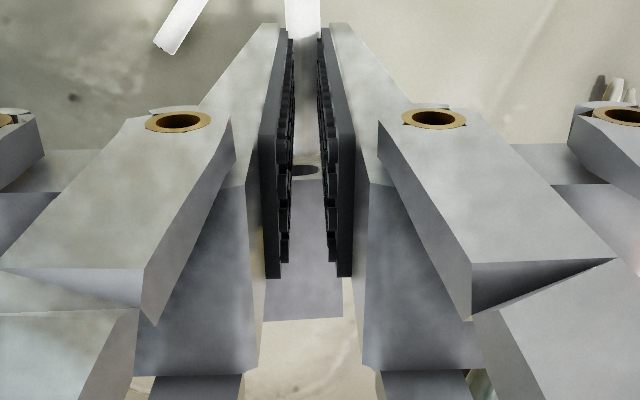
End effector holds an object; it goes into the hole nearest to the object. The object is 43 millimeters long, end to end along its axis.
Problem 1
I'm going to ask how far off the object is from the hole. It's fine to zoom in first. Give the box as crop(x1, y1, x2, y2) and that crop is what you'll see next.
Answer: crop(210, 10, 390, 190)
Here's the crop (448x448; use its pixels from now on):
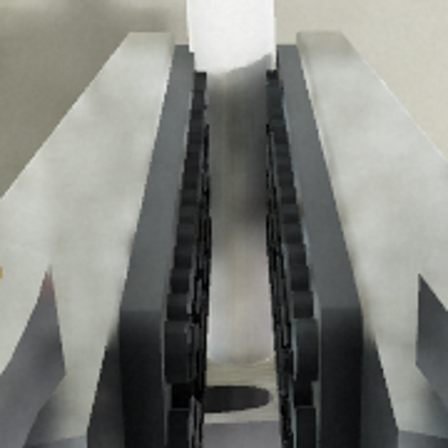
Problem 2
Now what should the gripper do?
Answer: Swing the object's rear end 20 degrees away from the camera, pivoting on its leading end. Move the object 3.8 mm left and 7.2 mm toward the camera. Then slide it straight in.
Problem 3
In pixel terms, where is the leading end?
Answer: [242, 352]
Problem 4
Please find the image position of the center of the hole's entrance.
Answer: [207, 399]
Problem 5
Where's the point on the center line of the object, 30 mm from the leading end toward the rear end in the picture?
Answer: [232, 78]
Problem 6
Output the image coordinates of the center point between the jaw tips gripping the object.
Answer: [237, 154]
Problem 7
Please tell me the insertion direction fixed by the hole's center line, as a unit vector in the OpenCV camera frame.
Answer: [0.04, 0.95, 0.30]
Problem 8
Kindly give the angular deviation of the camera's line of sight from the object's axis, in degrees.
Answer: 58 degrees
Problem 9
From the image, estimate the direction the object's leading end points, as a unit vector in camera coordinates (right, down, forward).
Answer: [0.01, 0.80, 0.60]
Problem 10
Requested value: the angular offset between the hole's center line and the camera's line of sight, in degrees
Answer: 76 degrees
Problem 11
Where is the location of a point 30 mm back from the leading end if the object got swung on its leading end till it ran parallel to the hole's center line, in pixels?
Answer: [228, 58]
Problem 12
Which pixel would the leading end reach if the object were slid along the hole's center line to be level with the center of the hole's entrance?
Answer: [243, 381]
